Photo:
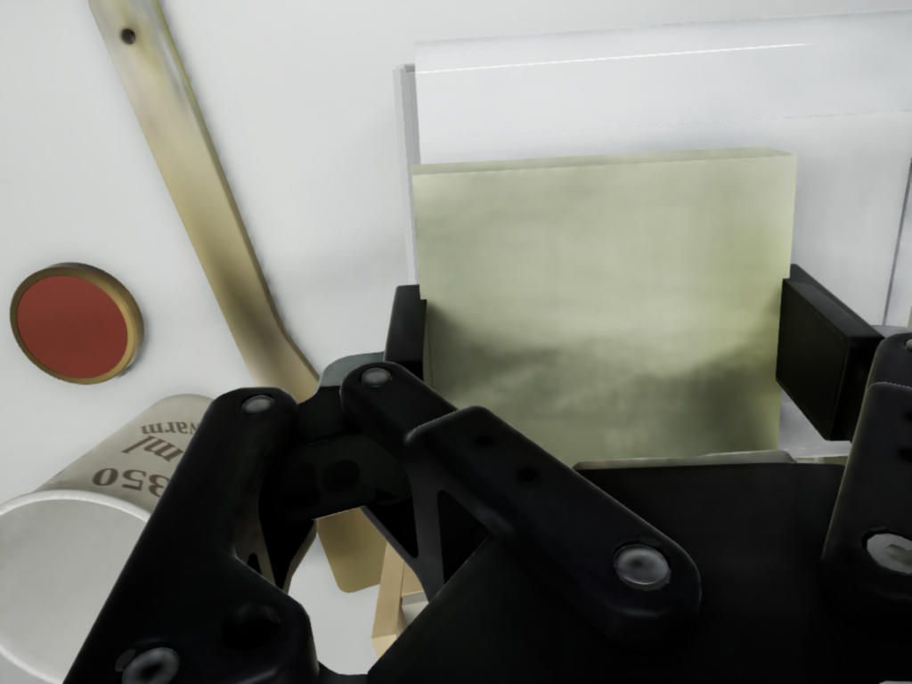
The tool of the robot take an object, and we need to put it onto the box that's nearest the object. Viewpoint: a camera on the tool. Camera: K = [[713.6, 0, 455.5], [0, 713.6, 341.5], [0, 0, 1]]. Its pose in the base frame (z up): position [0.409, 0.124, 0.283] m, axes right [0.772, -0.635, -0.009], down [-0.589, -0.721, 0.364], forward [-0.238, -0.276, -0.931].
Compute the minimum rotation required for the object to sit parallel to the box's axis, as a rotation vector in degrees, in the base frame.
[4, -4, 0]

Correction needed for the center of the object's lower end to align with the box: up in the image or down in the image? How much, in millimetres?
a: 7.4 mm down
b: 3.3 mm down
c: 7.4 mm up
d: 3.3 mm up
c

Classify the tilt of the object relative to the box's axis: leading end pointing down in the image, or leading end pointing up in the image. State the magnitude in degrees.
6.0 degrees down

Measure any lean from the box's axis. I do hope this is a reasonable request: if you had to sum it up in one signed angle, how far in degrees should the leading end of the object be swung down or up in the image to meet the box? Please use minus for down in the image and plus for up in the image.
+6.0°

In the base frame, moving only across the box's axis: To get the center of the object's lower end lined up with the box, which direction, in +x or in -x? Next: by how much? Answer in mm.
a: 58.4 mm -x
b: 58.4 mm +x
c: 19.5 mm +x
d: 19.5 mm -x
c

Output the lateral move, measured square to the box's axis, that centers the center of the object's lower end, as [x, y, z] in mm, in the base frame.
[19.5, -6.4, 0.0]

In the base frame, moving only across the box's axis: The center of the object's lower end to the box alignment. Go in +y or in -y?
-y

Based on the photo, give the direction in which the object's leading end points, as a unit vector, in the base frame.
[-0.08, -0.07, -0.99]
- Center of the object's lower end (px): (588, 326)
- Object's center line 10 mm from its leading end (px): (596, 337)
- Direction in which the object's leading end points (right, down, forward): [0.00, -0.27, 0.96]
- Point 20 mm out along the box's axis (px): (682, 303)
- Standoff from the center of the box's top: 14.4 mm
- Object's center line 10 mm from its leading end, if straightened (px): (595, 341)
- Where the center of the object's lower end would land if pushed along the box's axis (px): (578, 306)
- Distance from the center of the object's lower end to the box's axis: 20.5 mm
